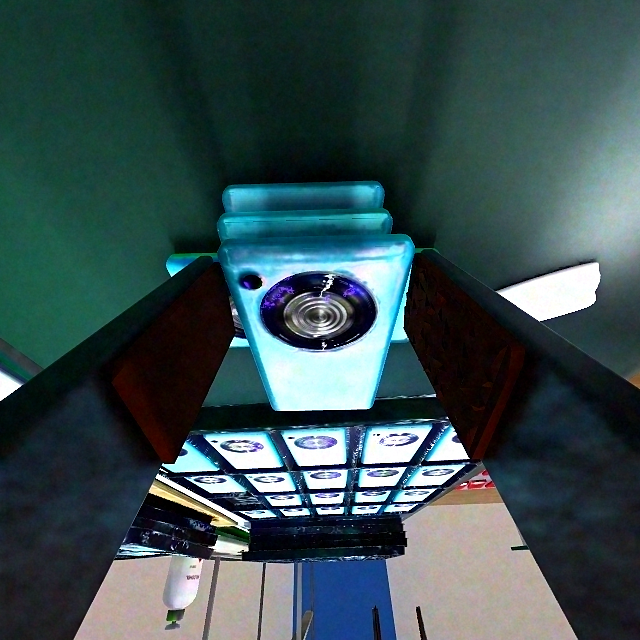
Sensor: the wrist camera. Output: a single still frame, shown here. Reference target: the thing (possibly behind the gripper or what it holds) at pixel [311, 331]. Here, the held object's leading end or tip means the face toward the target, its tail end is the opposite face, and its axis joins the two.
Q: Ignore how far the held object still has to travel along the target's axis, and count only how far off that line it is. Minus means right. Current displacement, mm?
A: -3.6 mm
